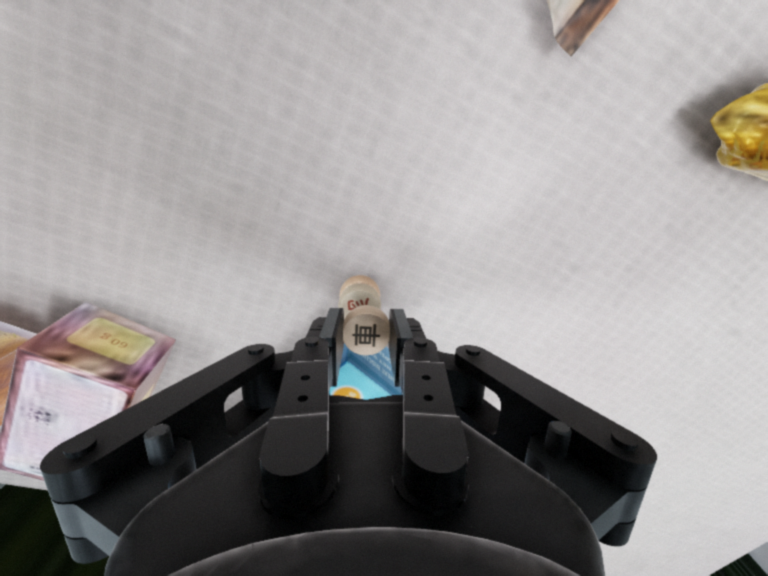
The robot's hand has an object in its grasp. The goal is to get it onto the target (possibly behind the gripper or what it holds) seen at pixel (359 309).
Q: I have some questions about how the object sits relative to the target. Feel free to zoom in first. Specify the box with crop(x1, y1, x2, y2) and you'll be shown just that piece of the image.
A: crop(330, 270, 430, 370)
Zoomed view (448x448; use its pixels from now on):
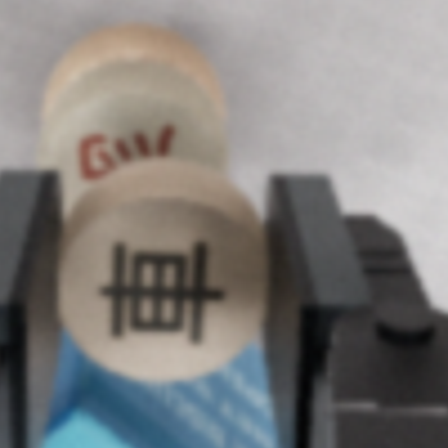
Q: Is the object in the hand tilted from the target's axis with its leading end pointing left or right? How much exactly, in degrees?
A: 1° right
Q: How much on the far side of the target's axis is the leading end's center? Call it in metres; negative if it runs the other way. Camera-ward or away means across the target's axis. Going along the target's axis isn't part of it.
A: 0.0003
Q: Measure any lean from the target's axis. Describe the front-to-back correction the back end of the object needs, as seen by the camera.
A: Leaning away from the camera
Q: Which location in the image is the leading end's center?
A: (163, 248)
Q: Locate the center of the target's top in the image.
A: (133, 176)
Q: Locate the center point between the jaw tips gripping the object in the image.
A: (163, 275)
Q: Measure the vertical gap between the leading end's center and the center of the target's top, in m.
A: 0.0166
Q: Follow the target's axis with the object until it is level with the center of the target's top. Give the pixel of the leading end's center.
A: (162, 178)
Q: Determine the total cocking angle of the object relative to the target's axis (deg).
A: 6
